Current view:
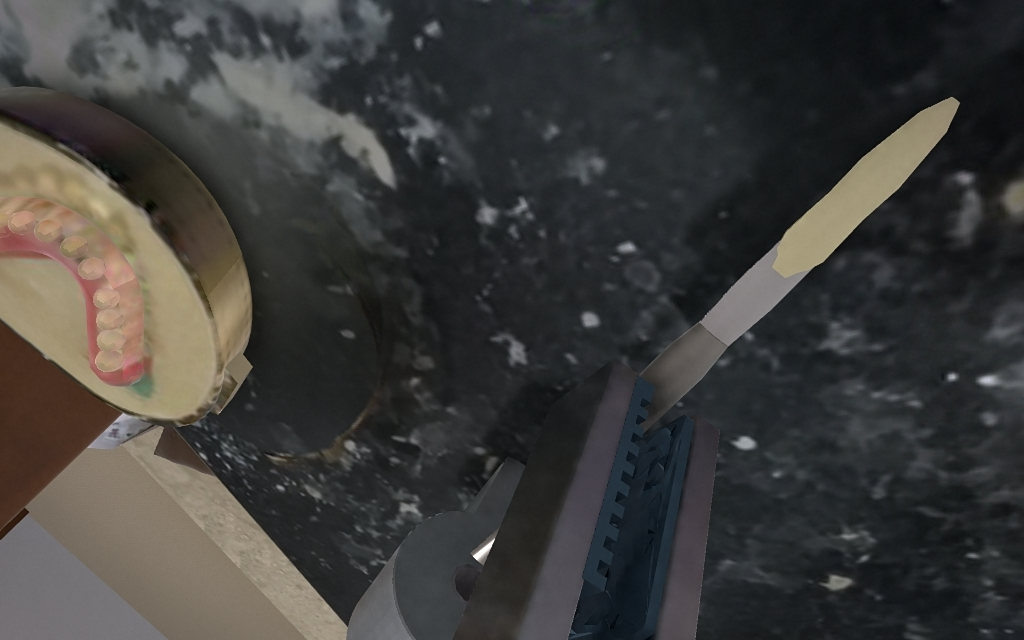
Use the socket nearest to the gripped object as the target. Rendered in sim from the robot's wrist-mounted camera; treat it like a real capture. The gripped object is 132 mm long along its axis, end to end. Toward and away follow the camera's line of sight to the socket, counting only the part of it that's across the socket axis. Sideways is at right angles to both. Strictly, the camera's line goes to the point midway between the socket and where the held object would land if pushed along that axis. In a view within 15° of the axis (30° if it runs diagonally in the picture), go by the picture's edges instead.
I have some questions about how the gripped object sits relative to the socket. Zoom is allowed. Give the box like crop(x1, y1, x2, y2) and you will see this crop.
crop(380, 500, 520, 640)
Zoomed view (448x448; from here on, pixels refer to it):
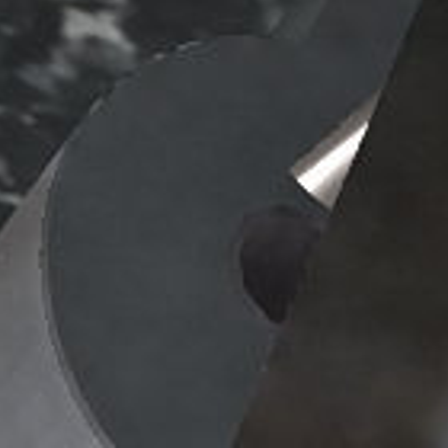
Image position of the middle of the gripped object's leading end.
(319, 192)
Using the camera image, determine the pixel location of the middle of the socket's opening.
(294, 274)
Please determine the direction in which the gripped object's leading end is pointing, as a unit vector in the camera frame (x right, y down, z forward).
[-0.57, 0.70, 0.43]
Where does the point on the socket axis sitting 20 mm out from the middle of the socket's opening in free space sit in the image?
(395, 169)
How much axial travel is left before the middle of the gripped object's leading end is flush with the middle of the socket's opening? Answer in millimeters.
22.5 mm
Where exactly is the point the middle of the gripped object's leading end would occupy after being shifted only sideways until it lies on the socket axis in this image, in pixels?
(409, 155)
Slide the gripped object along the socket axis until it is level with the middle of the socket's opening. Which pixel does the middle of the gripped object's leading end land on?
(207, 312)
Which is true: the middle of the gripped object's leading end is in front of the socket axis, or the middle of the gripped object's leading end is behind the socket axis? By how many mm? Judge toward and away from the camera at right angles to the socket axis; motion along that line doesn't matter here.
8.5 mm in front
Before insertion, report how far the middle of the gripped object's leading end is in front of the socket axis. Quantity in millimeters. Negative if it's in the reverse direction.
8.5
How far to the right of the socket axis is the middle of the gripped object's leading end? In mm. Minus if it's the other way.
-3.0
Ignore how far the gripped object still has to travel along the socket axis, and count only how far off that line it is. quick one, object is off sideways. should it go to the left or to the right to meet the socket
to the right
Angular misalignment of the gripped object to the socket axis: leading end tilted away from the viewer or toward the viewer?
toward
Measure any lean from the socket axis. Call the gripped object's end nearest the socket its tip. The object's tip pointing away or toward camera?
toward
